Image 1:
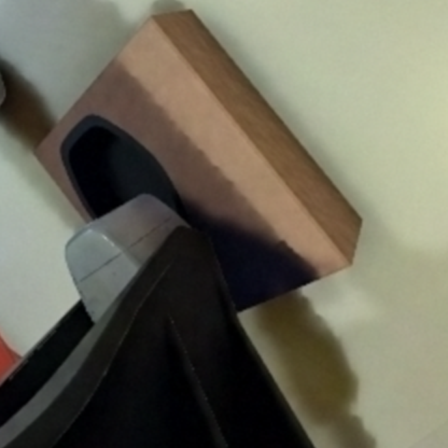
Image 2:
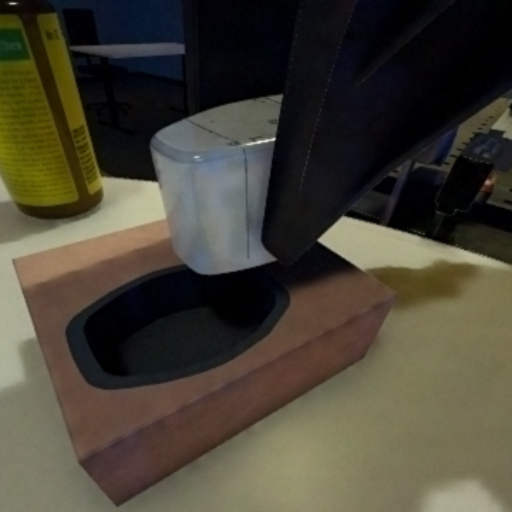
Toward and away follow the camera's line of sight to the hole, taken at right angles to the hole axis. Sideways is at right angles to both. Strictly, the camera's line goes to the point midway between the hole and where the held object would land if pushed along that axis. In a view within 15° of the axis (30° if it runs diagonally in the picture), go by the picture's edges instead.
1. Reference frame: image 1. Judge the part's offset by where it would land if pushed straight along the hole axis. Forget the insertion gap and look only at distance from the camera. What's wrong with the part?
Too close to the camera.

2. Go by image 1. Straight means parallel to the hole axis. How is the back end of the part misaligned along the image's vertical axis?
Tilted up

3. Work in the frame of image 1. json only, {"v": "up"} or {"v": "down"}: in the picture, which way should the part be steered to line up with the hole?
{"v": "up"}
